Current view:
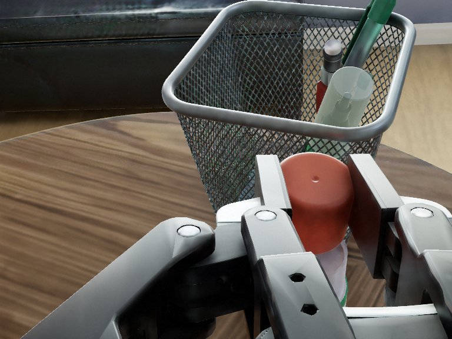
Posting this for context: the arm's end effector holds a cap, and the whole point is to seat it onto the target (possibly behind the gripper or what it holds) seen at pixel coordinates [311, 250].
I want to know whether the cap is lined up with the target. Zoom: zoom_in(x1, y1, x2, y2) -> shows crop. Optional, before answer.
zoom_in(200, 130, 360, 290)
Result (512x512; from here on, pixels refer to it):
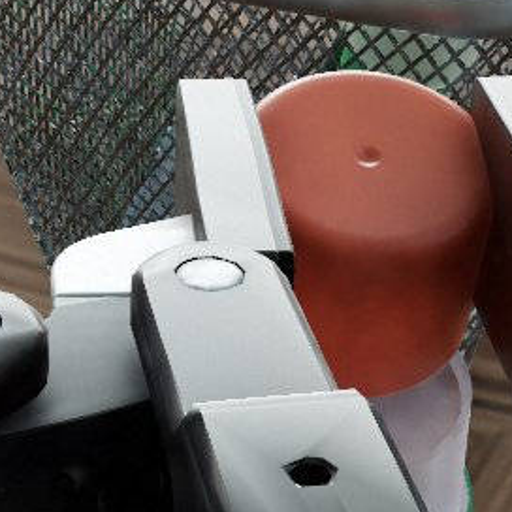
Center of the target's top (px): [357, 383]
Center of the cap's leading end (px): [341, 297]
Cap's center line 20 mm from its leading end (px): [366, 166]
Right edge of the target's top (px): [473, 390]
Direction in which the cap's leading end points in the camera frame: [-0.01, 0.70, 0.71]
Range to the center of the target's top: 18.2 cm
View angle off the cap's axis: 40 deg
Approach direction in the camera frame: [0.08, 0.72, 0.69]
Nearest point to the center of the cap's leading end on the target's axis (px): [359, 352]
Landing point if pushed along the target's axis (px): [340, 328]
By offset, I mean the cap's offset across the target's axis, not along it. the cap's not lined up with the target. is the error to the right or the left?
to the left
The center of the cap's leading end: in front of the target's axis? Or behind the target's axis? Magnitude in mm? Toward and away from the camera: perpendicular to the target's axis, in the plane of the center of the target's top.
Behind, 7.2 mm
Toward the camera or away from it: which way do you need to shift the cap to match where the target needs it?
Toward
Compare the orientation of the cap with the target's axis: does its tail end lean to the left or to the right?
Right
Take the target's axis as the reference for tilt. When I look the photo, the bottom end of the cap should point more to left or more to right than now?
right
